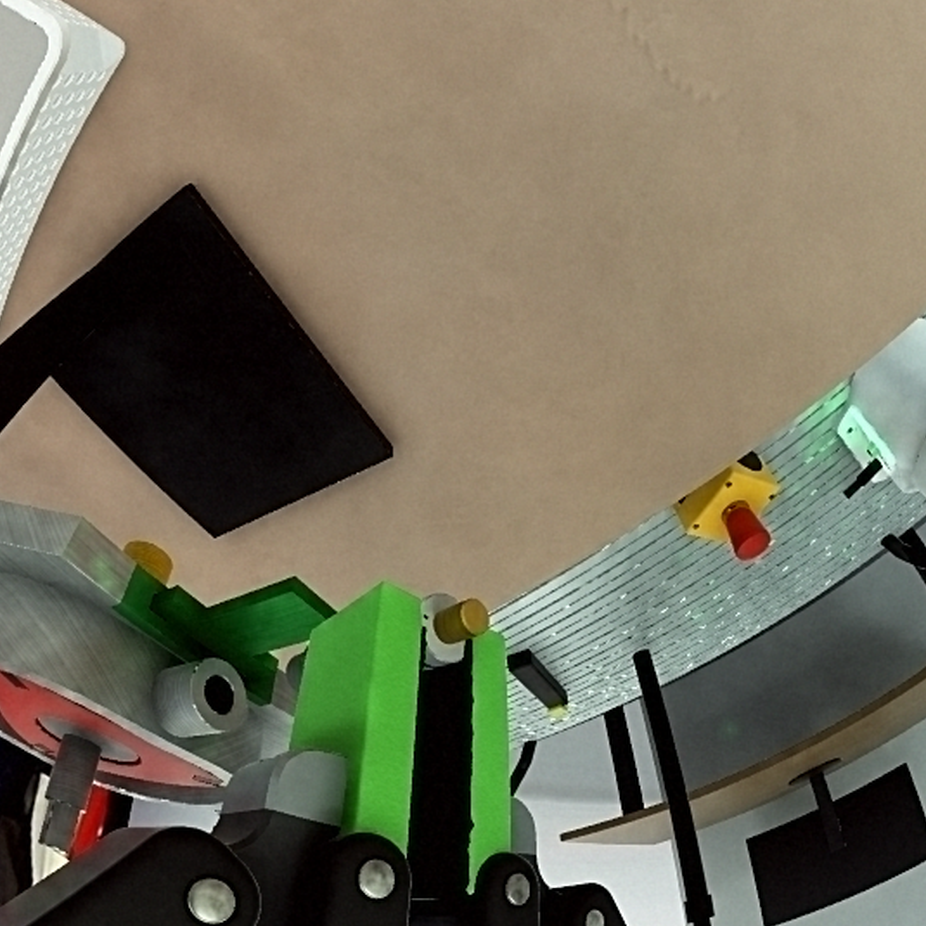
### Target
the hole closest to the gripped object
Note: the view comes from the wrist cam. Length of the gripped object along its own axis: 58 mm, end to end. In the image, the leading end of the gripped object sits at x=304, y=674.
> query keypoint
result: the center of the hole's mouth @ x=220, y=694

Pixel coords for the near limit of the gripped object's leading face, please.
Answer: x=286, y=679
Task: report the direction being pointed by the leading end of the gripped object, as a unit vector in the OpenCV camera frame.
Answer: [-0.60, 0.47, 0.64]
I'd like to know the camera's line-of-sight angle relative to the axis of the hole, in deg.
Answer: 45°
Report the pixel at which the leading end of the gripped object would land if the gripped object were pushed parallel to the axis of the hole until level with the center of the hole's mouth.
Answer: x=225, y=693
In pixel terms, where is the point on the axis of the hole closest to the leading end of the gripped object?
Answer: x=298, y=675
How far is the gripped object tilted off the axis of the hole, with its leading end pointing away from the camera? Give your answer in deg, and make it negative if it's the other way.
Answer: +25
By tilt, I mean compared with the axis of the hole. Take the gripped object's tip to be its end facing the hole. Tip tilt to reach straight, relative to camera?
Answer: 25° toward the camera.
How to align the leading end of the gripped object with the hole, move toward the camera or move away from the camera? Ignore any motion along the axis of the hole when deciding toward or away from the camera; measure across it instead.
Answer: Toward
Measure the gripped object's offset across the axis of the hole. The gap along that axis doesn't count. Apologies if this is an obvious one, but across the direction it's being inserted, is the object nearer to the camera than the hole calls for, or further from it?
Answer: further
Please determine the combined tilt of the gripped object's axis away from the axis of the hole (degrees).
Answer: 25°
